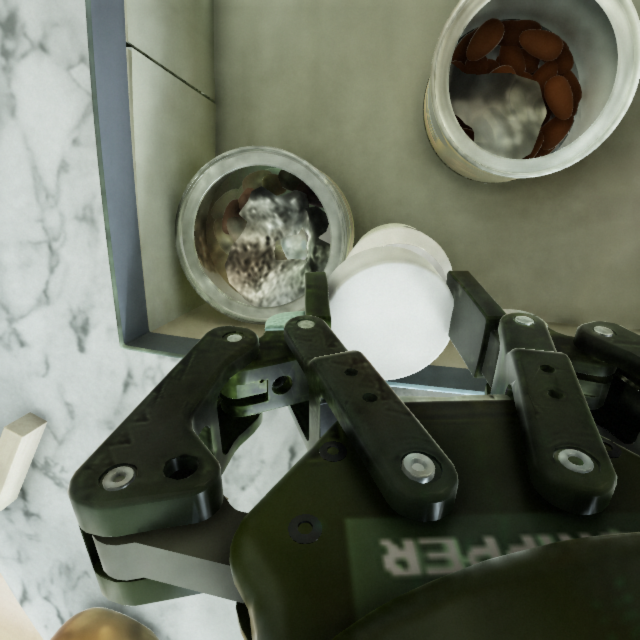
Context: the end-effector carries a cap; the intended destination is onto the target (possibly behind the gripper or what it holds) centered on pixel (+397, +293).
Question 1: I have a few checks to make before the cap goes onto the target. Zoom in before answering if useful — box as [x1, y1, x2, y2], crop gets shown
[310, 210, 510, 410]
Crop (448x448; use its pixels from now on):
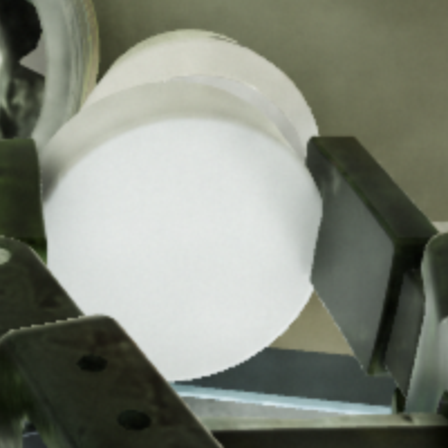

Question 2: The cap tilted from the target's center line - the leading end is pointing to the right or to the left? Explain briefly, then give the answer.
Leading end at (160, 215)
10 mm back along its center line: (171, 241)
If it were straight, that would be at (160, 227)
The difference has a component of 10.9 px to the right
At about 6.36 px/mm, that's 10.9 / 6.36 = 1.7 mm
Its tail end leans asin(1.7 / 10) = 10° that way, so its leading end points to the left
Answer: left

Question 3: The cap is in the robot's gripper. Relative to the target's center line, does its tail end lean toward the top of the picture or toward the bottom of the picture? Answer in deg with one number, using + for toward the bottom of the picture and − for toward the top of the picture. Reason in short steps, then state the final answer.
Leading end at (160, 215)
10 mm back along its center line: (171, 241)
If it were straight, that would be at (160, 227)
The difference has a component of 14.6 px toward the bottom of the picture
At about 6.16 px/mm, that's 14.6 / 6.16 = 2.4 mm
Its tail end leans asin(2.4 / 10) = 14° that way, so its leading end points toward the top of the picture
Answer: 14

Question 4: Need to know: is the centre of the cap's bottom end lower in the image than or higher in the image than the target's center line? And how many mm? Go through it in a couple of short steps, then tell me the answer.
Leading end at (160, 215), target at (195, 185)
Gap along the axis ≈ 19.6 mm
Pushed straight on, it lands at (160, 194)
Its miss has a component of 9.4 px toward the bottom of the picture
Scale that way ≈ 5.33 px/mm
Offset = 9.4 / 5.33 = 1.8 mm
Answer: lower, 1.8 mm
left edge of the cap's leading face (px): (20, 222)
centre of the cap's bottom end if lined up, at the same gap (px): (199, 205)
